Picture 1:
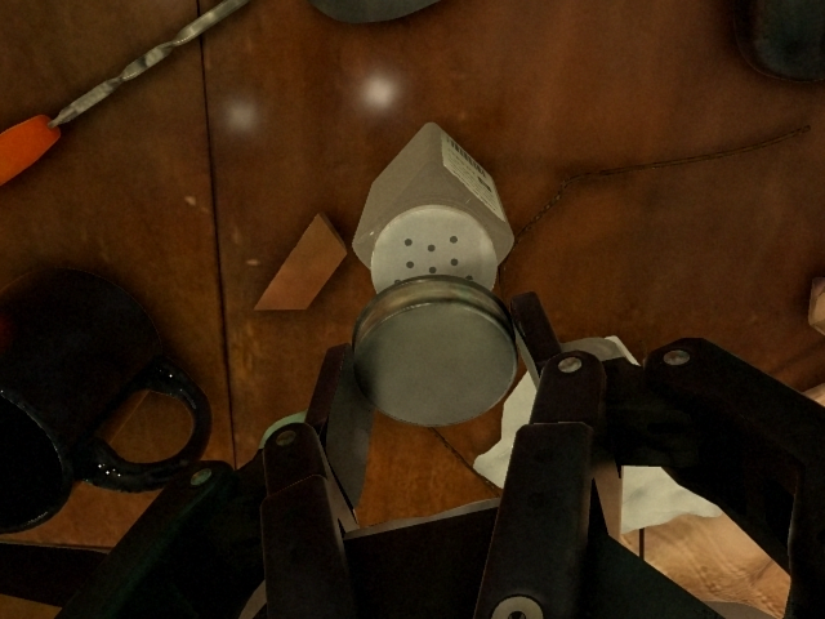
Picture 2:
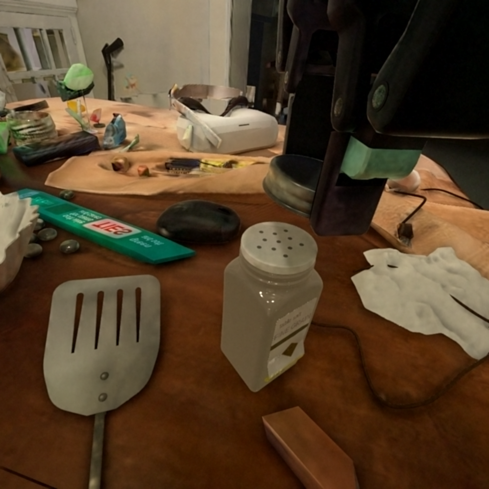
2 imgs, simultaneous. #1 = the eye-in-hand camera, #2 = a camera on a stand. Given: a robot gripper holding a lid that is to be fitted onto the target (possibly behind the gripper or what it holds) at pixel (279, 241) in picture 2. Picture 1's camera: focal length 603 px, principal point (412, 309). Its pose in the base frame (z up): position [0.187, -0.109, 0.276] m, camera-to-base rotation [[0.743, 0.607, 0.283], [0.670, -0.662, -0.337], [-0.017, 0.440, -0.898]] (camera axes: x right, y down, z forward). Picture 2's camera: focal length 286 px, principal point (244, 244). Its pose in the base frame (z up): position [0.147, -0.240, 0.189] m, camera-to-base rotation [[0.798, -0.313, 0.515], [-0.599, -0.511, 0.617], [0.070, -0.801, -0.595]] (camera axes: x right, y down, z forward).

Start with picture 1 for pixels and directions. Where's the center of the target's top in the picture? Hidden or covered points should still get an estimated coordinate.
(433, 271)

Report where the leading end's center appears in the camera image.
(433, 342)

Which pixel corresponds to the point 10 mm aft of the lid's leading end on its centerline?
(435, 366)

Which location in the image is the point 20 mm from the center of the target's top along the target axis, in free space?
(434, 299)

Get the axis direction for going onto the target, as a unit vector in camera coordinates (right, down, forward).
[0.02, -0.44, 0.90]

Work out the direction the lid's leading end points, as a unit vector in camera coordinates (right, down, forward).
[-0.03, -0.57, 0.82]

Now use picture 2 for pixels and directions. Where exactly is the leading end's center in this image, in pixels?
(309, 196)

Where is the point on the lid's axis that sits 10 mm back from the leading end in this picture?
(318, 176)

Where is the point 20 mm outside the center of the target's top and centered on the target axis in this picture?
(285, 206)

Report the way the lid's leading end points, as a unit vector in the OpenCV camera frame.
[-0.23, 0.79, 0.57]

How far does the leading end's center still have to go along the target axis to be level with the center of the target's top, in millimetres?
27.0 mm

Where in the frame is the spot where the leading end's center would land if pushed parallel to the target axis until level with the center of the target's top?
(298, 244)

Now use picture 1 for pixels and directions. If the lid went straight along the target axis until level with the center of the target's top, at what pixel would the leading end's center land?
(432, 300)

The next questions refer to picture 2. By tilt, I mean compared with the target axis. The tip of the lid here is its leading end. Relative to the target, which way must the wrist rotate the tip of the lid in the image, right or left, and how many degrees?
Right, 9 degrees

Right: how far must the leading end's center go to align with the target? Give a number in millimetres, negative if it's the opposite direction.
-9.9

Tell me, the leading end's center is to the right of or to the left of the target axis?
Right

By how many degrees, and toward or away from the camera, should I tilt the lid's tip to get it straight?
3 degrees, away from the camera.

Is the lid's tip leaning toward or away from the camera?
It's leaning toward the camera.

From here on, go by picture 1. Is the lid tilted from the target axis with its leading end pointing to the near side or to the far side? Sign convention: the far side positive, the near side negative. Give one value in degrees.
-9

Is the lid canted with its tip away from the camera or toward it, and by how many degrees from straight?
Tip toward the camera, 9°
